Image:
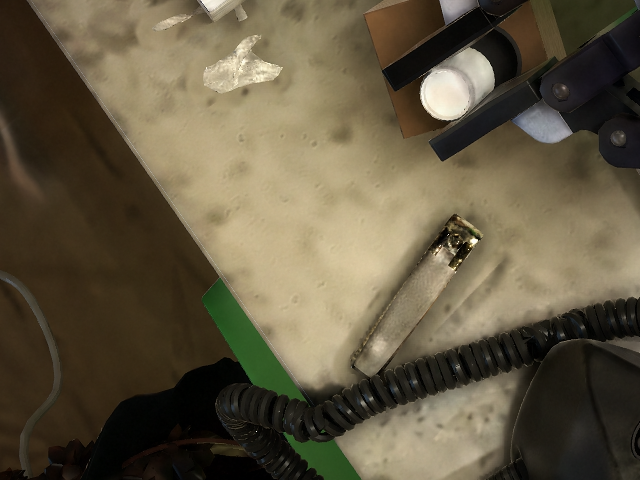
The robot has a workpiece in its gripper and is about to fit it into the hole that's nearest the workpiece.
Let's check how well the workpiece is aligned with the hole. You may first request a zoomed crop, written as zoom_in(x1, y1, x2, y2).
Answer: zoom_in(370, 0, 550, 180)
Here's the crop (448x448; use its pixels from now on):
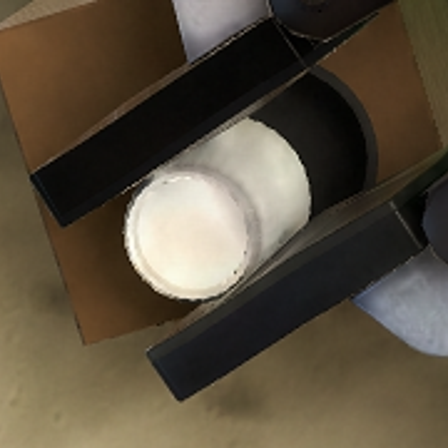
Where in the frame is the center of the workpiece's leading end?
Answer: (234, 194)
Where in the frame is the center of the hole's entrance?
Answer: (281, 155)
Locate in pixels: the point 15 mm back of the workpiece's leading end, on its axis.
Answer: (199, 225)
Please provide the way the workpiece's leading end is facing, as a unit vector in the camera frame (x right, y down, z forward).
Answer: [0.32, -0.30, 0.90]
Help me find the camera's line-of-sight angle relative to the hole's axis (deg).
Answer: 16.8 deg
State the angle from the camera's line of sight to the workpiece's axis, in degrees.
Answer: 19.4 deg
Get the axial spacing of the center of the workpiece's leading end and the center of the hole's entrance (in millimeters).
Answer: 8 mm
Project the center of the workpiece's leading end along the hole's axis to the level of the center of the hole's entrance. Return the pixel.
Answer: (249, 180)
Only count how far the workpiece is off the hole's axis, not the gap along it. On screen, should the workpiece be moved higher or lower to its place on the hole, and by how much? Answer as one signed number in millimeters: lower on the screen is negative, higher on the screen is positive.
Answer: +3 mm
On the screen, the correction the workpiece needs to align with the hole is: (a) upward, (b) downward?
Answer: (a) upward
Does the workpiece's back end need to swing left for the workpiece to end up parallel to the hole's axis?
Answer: no
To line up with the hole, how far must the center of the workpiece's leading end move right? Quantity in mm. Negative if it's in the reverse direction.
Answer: 4
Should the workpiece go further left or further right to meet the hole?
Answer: right
